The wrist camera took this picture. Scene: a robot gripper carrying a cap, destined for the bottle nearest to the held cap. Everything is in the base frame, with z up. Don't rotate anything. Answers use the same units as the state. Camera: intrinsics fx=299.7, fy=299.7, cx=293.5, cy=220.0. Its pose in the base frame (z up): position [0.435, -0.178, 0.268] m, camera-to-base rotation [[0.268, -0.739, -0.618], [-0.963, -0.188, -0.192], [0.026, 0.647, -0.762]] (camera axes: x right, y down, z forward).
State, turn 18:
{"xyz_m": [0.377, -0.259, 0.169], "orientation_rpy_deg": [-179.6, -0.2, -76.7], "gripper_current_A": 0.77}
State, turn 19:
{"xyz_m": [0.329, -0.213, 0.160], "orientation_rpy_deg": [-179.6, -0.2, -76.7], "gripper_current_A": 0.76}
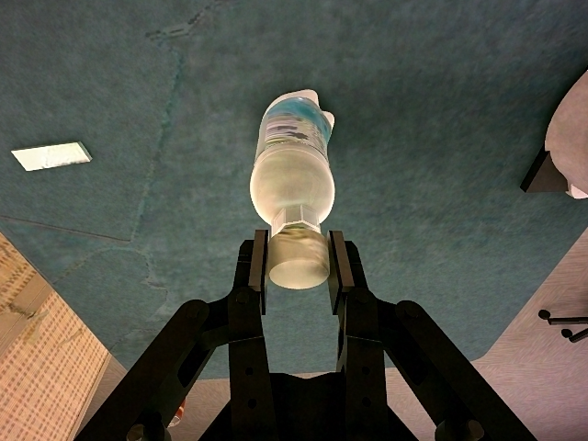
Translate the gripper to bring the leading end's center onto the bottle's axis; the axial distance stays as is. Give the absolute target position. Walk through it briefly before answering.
Now at [0.329, -0.213, 0.160]
Move by [0.003, 0.001, 0.000]
x: 0.329 + 0.003 = 0.332
y: -0.213 + 0.001 = -0.212
z: 0.160 + 0.000 = 0.160
Answer: [0.332, -0.212, 0.160]
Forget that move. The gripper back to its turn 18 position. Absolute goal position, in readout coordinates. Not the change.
[0.377, -0.259, 0.169]
